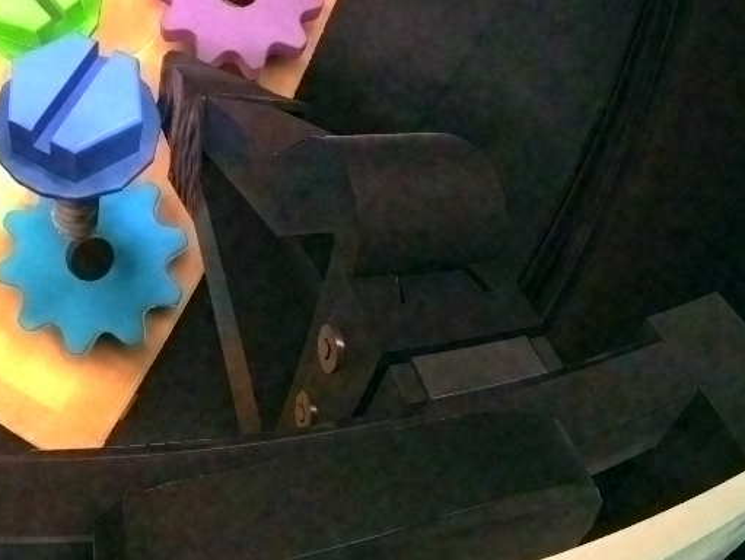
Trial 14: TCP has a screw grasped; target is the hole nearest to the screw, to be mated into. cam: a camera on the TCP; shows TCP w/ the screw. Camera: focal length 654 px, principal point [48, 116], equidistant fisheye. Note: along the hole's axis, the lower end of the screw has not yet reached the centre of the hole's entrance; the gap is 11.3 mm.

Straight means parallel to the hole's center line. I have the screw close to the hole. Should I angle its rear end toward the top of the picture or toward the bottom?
Bottom

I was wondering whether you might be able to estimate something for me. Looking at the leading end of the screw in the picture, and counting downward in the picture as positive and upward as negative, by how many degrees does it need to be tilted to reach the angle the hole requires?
-15°

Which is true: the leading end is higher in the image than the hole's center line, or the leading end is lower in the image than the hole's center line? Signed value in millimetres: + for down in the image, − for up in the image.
-7.7

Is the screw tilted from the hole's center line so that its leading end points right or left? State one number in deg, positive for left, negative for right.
+9

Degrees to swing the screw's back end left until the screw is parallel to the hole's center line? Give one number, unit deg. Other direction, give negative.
+9
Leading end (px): [76, 223]
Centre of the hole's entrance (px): [89, 257]
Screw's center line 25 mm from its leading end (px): [77, 177]
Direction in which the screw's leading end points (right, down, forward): [0.03, 0.55, 0.83]
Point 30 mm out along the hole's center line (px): [71, 243]
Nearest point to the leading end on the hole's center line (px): [83, 252]
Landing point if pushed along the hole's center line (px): [83, 229]
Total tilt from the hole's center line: 18°
